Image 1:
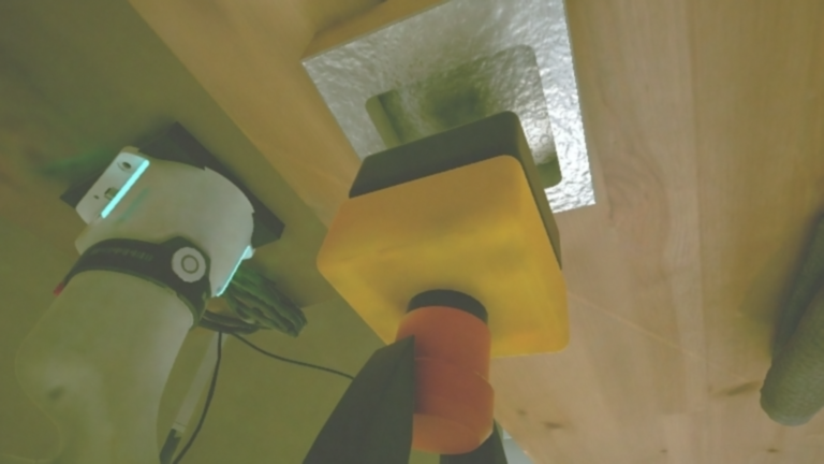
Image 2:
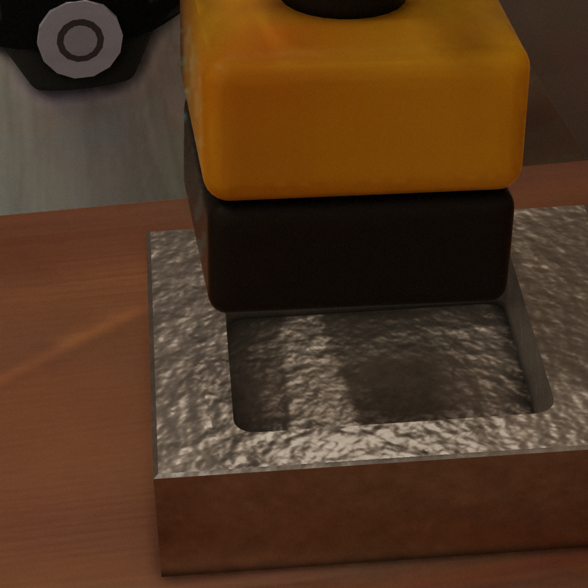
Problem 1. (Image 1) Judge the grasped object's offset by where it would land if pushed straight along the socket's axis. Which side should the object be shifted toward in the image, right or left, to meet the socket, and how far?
Right, 2.0 mm

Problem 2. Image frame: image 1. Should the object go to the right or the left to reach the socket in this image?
The right

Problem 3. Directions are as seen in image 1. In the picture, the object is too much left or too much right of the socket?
Too much left

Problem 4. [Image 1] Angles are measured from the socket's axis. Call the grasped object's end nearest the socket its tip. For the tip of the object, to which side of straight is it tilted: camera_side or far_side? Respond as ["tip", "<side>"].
["tip", "far_side"]

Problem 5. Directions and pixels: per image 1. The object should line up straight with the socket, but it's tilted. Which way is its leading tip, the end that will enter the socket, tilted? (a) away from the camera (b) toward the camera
a

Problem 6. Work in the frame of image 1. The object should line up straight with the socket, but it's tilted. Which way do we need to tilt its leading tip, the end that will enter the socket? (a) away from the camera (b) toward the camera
b

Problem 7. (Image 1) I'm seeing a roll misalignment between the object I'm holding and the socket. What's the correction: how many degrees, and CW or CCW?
3.7° CW

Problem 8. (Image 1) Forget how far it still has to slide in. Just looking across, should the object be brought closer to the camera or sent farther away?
closer

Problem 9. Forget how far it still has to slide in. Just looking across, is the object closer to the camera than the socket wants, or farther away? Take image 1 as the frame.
farther away

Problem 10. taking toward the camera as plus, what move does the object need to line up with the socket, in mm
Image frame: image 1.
+11.1 mm

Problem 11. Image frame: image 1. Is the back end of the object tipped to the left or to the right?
left
